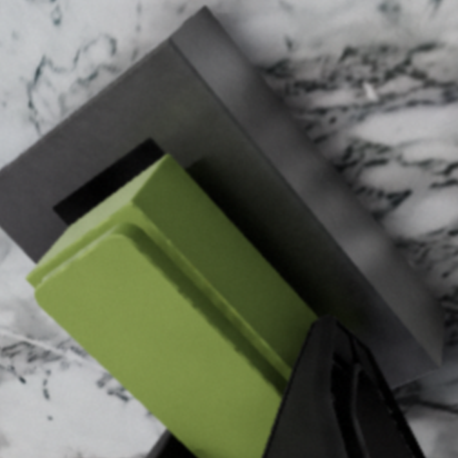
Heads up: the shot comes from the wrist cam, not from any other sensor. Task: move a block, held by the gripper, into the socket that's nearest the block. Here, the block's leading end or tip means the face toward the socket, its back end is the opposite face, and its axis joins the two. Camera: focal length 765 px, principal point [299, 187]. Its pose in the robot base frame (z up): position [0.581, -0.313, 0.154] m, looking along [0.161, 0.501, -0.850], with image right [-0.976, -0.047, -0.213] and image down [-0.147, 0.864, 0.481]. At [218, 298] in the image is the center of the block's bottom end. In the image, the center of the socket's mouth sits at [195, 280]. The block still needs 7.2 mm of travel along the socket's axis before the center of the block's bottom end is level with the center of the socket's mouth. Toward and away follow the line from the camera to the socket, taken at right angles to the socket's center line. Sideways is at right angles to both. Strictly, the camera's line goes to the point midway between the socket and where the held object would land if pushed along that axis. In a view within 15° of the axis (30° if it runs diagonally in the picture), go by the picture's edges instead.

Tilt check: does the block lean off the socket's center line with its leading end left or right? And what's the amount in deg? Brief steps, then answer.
Leading end at [218, 298]
20 mm back along its center line: [187, 362]
If it were straight, that would be at [187, 361]
The difference has a component of 0.7 px right
At about 5.21 px/mm, that's 0.7 / 5.21 = 0.1 mm
Its back end leans asin(0.1 / 20) = 0° that way
=> 0 degrees

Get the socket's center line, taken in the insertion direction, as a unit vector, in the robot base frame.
[0.00, 0.00, -1.00]

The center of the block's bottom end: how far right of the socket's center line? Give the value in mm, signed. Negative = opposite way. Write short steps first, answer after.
Leading end at [218, 298], socket at [195, 280]
Gap along the axis ≈ 7.2 mm
Pushed straight in, it lands at [228, 278]
Its miss has a component of 28.8 px right
Scale that way ≈ 4.47 px/mm
Offset = 28.8 / 4.47 = 6.4 mm
=> 6.4

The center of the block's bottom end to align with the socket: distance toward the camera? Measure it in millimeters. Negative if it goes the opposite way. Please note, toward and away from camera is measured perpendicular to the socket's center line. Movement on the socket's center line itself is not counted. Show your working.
Leading end at [218, 298], socket at [195, 280]
Gap along the axis ≈ 7.2 mm
Pushed straight in, it lands at [228, 278]
Its miss has a component of 17.3 px toward the camera
Scale that way ≈ 3.43 px/mm
Offset = 17.3 / 3.43 = 5.0 mm
=> -5.0

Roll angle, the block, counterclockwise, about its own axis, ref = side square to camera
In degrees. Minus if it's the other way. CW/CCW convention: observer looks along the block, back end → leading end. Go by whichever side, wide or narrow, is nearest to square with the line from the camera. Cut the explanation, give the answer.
-27

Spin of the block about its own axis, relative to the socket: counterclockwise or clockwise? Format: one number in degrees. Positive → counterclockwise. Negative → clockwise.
2

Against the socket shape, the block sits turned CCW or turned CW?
CCW

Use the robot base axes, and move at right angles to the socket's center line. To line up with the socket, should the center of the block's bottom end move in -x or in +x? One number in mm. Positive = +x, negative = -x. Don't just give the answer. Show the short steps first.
Move right ≈ -6.4 mm, along [-0.92, 0.39, 0.00]
Move away from the camera ≈ 5.1 mm, along [0.39, 0.92, 0.00]
x: -6.4 × -0.92 + 5.1 × 0.39 = 7.9 mm
=> 7.9
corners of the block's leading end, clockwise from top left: [69, 226], [169, 152], [366, 369], [259, 419]
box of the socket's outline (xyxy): [51, 136, 336, 400]
